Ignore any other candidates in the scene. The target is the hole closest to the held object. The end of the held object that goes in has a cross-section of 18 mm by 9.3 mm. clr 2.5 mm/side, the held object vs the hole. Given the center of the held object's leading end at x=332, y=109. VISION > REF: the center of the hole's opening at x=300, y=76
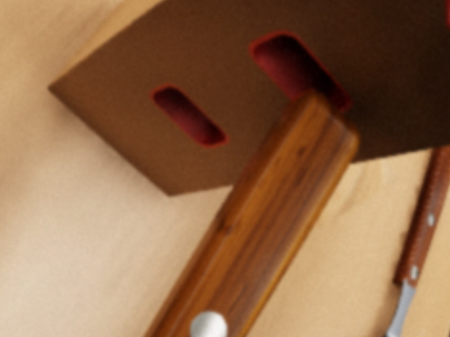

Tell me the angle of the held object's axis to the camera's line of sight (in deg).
58°
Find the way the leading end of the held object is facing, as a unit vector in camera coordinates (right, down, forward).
[0.45, -0.75, 0.49]
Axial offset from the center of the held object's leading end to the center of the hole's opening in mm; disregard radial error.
2.5 mm
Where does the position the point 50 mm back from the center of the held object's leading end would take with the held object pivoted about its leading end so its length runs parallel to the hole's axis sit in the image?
x=235, y=310
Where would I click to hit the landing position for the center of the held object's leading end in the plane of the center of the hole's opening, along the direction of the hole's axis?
x=336, y=101
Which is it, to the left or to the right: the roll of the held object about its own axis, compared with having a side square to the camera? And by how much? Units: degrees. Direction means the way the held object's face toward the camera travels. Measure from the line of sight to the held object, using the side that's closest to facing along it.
right, 21°
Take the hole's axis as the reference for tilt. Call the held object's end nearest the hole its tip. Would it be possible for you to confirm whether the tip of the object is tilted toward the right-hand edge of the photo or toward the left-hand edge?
It is tilted toward the right-hand edge.
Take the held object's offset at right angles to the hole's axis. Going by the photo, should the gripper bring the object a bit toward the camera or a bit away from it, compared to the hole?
A bit toward the camera, 1.9 mm.
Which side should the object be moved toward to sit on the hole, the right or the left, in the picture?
left
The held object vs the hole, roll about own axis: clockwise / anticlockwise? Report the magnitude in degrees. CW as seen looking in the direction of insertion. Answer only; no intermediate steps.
anticlockwise, 10°
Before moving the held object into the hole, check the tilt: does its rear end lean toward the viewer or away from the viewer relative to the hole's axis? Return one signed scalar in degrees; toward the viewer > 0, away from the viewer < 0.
-5
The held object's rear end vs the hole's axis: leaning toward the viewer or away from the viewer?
away
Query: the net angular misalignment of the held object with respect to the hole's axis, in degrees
6°
